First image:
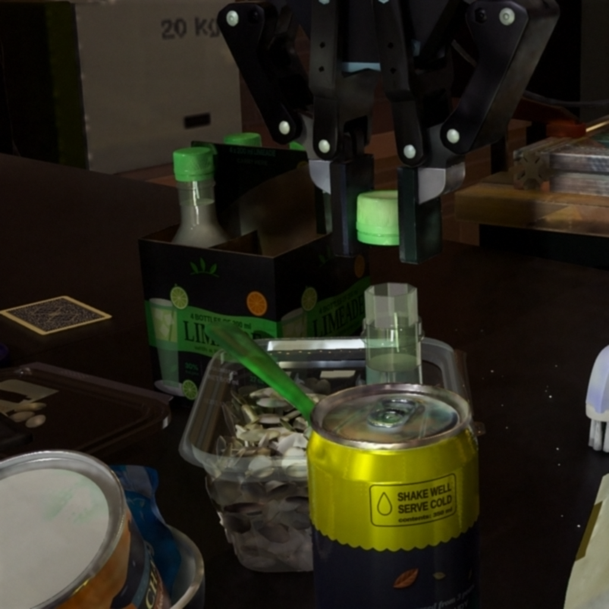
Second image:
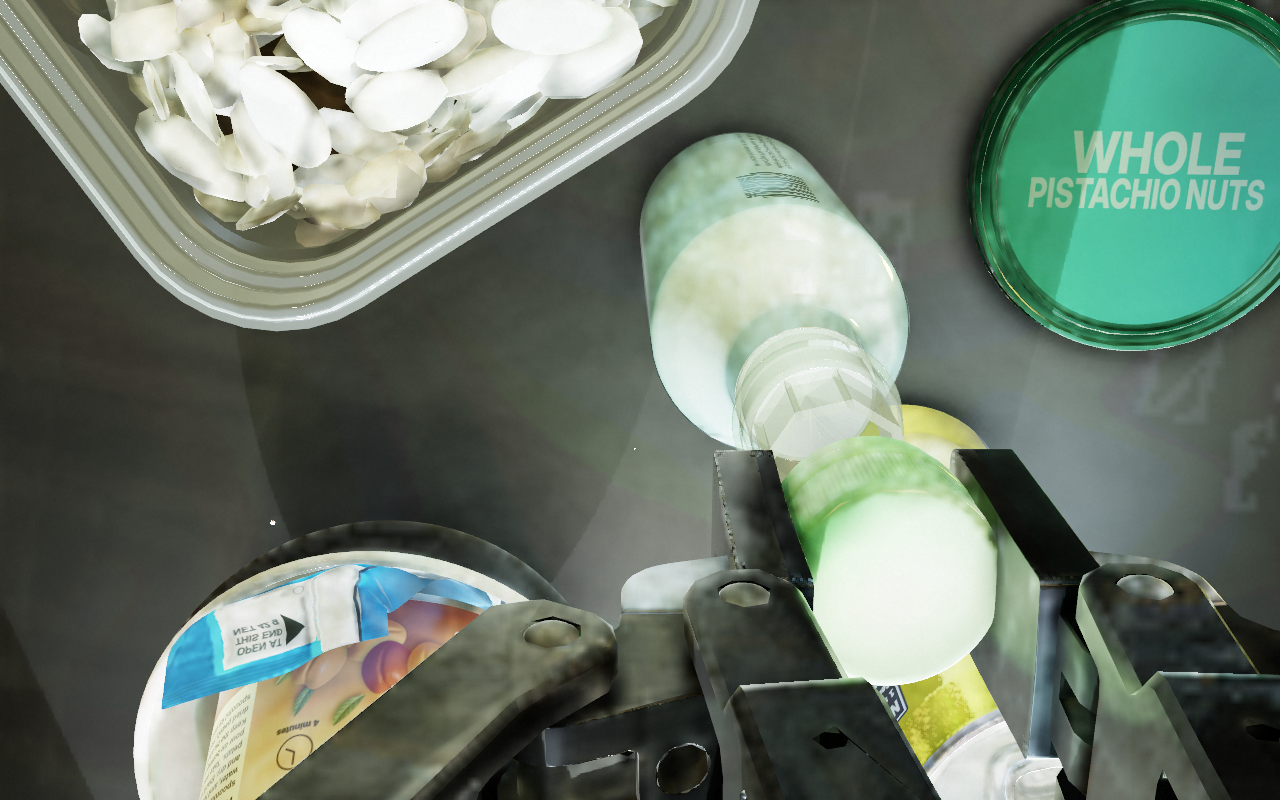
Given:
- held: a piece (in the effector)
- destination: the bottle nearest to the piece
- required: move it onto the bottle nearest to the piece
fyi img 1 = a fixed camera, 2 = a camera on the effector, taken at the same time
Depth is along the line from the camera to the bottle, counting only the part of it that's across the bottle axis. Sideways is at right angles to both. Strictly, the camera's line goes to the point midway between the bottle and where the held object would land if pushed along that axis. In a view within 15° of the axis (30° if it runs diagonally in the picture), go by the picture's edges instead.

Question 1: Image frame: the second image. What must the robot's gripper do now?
Swing the piece's back end 2 degrees to the left and 3 degrees away from the viewer, pivoting on its leading end. Then guide it straight on.
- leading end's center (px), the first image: (389, 239)
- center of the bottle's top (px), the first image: (390, 289)
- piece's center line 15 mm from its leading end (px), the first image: (389, 201)
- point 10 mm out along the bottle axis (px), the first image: (389, 265)
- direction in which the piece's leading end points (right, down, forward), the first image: [0.01, 0.97, 0.25]
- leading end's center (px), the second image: (864, 531)
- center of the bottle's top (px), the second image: (837, 469)
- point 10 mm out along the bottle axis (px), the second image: (849, 498)
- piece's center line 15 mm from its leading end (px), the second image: (890, 578)
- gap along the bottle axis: 21 mm
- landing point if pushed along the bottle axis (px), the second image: (838, 467)
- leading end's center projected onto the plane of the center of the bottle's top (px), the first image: (391, 289)
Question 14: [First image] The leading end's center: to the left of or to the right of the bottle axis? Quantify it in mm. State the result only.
0 mm
